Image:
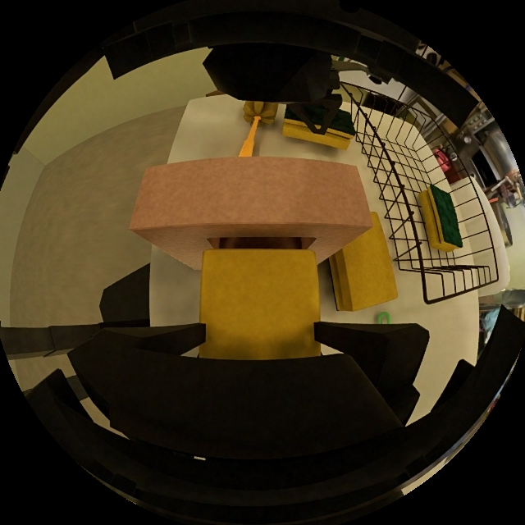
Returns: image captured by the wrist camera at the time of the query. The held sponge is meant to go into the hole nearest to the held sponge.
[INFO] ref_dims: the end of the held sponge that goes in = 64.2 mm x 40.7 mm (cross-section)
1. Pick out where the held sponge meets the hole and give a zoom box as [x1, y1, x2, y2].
[120, 210, 340, 430]
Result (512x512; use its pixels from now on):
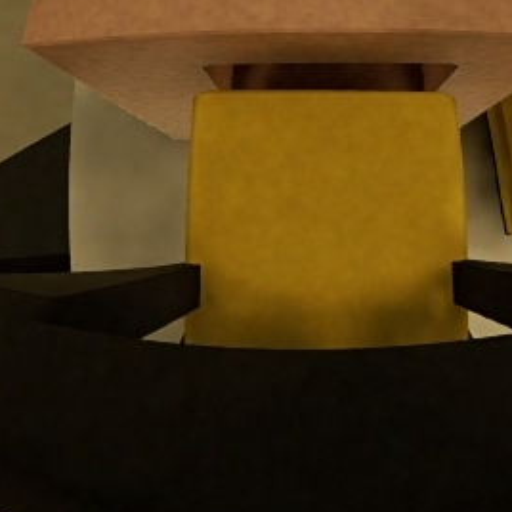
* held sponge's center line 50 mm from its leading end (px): (325, 296)
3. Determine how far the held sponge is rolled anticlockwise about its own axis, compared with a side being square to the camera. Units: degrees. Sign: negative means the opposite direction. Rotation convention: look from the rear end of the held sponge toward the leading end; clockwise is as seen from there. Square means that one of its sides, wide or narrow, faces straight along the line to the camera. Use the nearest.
-1
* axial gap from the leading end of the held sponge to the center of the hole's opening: 0.8 cm
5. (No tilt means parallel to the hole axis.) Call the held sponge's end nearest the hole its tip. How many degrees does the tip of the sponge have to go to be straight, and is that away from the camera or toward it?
4°, toward the camera
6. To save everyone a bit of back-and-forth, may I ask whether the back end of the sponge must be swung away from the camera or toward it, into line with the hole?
Away
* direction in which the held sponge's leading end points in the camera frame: [-0.01, -0.96, 0.29]
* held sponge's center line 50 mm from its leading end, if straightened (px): (326, 294)
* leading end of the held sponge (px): (324, 112)
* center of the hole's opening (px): (329, 87)
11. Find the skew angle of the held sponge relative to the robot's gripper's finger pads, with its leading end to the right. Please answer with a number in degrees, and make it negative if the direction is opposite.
0
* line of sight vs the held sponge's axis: 72 deg
